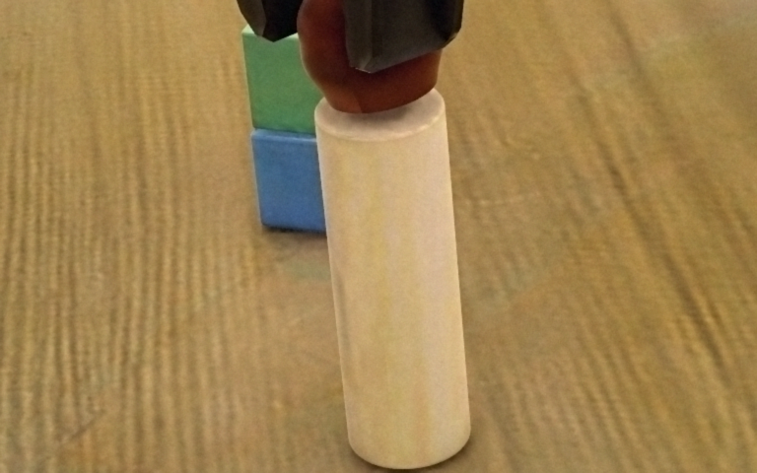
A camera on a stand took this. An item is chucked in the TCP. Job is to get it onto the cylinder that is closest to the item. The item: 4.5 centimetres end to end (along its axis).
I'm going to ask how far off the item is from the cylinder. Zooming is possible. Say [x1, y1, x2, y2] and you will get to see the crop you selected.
[270, 30, 510, 270]
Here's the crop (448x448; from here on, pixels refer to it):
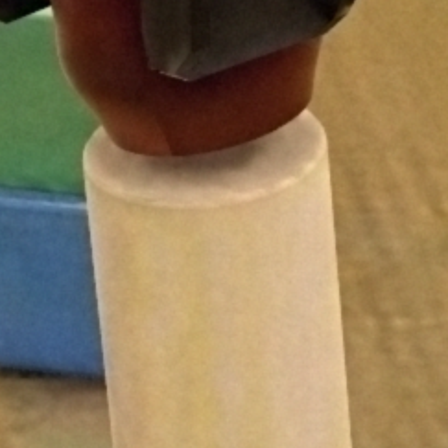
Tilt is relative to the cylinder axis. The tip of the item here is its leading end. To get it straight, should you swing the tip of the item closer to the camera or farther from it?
farther
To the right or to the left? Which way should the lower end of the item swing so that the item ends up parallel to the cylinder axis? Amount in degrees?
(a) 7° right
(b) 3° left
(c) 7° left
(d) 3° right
c
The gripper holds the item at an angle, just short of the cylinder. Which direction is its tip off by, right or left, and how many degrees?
Right, 7 degrees
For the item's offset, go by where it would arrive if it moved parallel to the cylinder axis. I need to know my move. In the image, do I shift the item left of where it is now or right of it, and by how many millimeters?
Left of it, 1 mm
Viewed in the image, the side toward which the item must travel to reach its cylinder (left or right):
Left
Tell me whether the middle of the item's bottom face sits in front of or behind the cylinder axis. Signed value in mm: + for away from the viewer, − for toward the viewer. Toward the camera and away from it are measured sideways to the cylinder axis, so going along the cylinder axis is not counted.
1
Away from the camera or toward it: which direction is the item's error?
Away from the camera.
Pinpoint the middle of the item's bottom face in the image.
(210, 109)
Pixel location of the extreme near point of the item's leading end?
(213, 153)
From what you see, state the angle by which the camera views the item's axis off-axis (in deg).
67°
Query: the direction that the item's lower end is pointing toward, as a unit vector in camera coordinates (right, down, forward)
[0.21, 0.88, 0.43]
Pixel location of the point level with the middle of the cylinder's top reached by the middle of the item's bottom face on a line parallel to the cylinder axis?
(212, 135)
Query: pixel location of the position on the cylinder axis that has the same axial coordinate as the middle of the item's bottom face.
(201, 115)
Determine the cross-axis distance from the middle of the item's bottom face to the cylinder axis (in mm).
2 mm
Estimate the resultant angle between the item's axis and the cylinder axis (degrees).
8°
